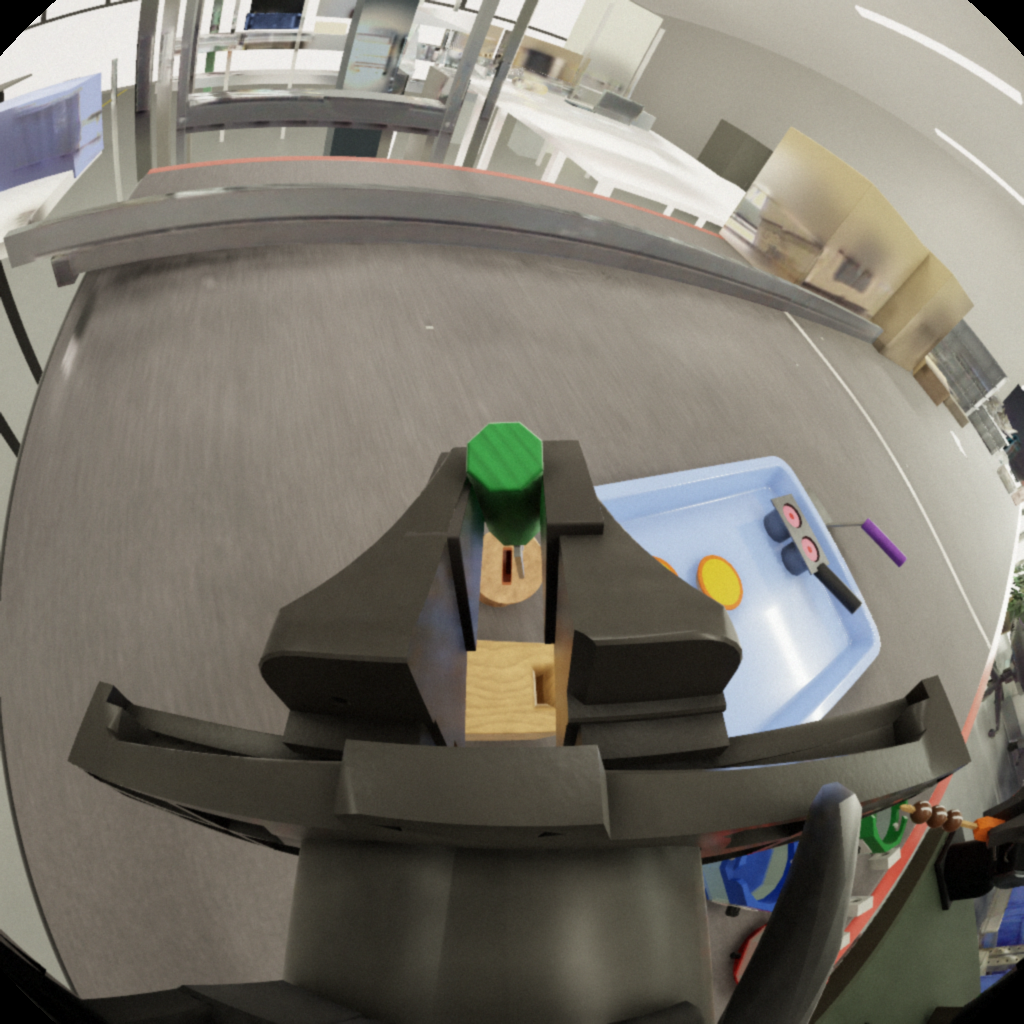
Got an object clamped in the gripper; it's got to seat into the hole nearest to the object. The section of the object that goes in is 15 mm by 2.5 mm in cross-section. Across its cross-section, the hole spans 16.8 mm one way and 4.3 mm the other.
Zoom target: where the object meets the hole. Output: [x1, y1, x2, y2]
[460, 510, 570, 620]
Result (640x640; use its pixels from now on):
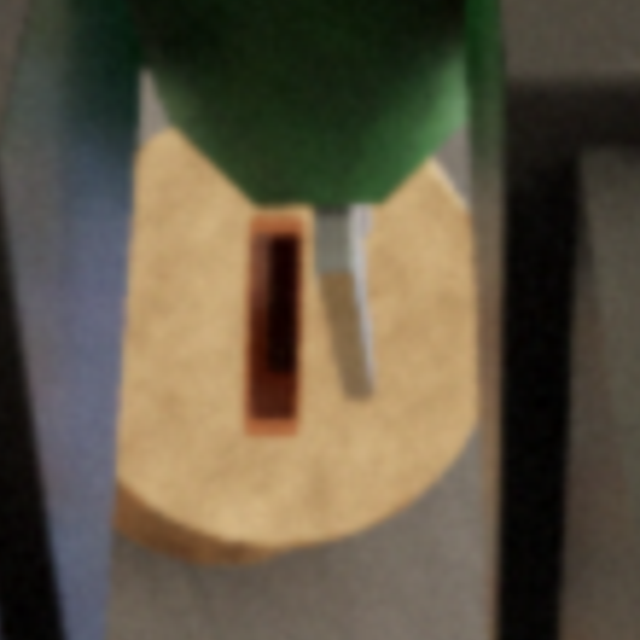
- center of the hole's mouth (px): [273, 327]
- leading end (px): [357, 306]
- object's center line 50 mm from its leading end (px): [334, 159]
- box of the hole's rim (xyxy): [247, 233, 300, 420]
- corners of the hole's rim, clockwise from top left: [252, 233], [300, 234], [295, 420], [247, 419]
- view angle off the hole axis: 6 degrees
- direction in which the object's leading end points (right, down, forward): [0.05, 0.28, 0.96]
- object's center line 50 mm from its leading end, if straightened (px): [348, 376]
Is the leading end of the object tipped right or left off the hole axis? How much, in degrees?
right, 1 degree
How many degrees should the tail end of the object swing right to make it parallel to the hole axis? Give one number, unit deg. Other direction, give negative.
1
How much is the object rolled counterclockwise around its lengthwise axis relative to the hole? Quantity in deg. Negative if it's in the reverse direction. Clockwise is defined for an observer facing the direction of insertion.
3
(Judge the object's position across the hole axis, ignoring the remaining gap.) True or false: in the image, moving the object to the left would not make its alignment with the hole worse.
True
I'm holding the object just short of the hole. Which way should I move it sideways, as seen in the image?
Left.
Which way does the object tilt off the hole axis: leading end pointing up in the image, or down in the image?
down
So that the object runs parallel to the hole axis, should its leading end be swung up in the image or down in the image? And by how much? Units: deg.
up, 15 degrees
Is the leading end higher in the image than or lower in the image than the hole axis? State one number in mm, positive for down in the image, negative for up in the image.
-4
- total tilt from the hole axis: 15 degrees
